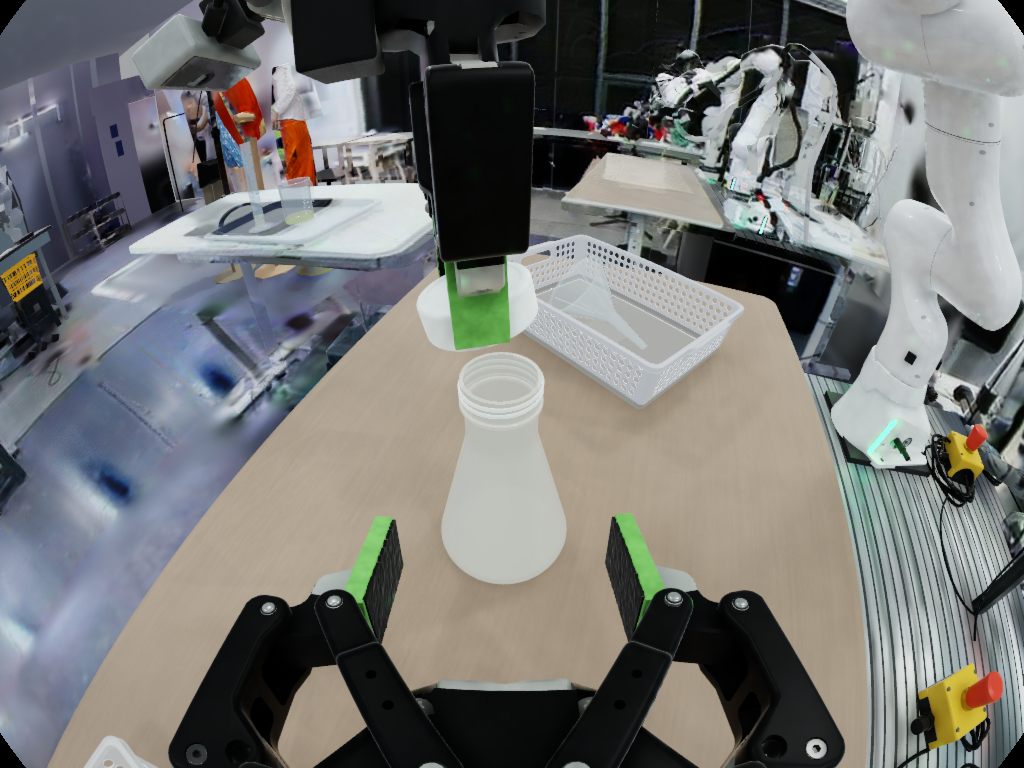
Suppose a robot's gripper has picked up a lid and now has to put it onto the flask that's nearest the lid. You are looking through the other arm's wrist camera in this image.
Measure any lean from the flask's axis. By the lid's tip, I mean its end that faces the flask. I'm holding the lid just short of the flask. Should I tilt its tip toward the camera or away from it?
Away from the camera.

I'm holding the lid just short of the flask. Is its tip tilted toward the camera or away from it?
Toward the camera.

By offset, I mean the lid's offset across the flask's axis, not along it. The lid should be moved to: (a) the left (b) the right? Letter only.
b

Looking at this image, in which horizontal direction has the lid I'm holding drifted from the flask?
To the left.

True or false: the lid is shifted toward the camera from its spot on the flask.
True

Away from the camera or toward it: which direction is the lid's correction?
Away from the camera.

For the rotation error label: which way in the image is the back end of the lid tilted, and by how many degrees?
Left, 12°

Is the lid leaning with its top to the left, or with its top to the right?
Top to the left
